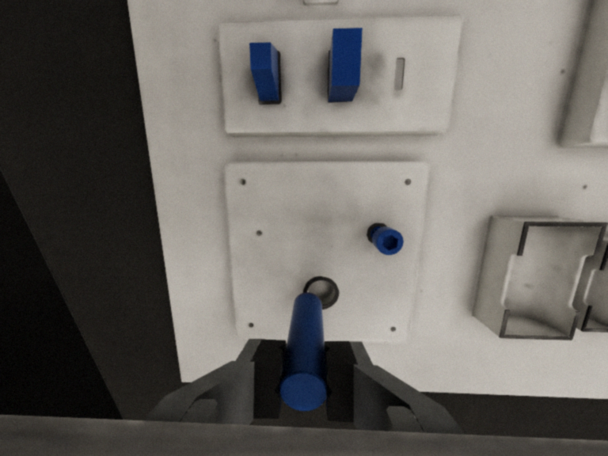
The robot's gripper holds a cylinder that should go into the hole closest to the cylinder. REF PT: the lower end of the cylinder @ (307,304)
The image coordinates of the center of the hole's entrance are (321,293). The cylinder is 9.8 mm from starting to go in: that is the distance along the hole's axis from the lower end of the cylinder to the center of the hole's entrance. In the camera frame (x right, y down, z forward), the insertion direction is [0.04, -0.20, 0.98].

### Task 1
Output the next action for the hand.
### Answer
Shift the cylinder 8.0 mm right and 1.6 mm closer to the camera. Then guide it straight in.
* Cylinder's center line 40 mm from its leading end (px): (304,365)
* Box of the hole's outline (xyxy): [307, 280, 335, 306]
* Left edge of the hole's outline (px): (307,293)
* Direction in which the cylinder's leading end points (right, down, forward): [0.05, -0.19, 0.98]
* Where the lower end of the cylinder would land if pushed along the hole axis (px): (308,295)
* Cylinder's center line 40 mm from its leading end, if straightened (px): (305,365)
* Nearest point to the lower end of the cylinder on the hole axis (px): (321,302)
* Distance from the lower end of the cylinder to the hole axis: 8.2 mm
